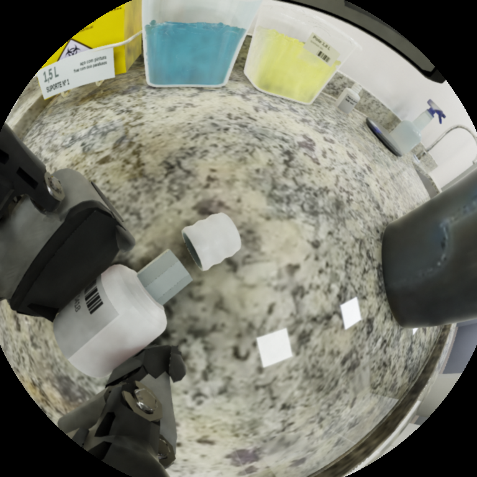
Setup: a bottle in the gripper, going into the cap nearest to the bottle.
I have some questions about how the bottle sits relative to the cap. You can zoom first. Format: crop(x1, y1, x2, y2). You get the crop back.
crop(20, 210, 200, 390)
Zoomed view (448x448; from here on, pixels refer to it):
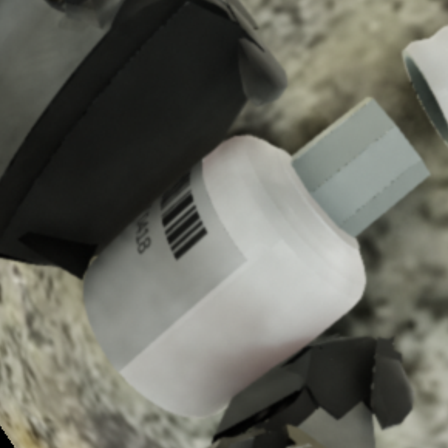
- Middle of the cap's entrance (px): [428, 101]
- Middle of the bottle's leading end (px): [398, 135]
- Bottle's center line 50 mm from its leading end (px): [182, 314]
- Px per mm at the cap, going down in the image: 5.8
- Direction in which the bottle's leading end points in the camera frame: [0.70, -0.58, 0.41]
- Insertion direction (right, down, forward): [0.81, -0.43, 0.40]
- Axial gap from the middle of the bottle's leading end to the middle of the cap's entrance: 7.6 mm
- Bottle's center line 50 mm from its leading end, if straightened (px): [155, 266]
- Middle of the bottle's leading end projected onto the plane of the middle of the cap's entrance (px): [438, 113]
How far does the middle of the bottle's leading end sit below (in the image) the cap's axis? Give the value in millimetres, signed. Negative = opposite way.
2.6
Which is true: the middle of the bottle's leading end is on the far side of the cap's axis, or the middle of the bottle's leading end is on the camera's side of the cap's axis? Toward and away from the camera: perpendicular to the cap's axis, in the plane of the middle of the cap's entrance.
Camera's side
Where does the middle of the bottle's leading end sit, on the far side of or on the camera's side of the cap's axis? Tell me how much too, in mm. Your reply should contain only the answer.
Camera's side, 4.3 mm
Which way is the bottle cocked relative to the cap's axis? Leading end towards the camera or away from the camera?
Away
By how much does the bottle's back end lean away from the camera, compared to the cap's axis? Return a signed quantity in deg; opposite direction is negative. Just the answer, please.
-2
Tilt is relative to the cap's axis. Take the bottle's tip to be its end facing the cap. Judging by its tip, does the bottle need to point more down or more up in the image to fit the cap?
down
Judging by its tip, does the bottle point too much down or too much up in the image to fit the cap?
up
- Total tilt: 10°
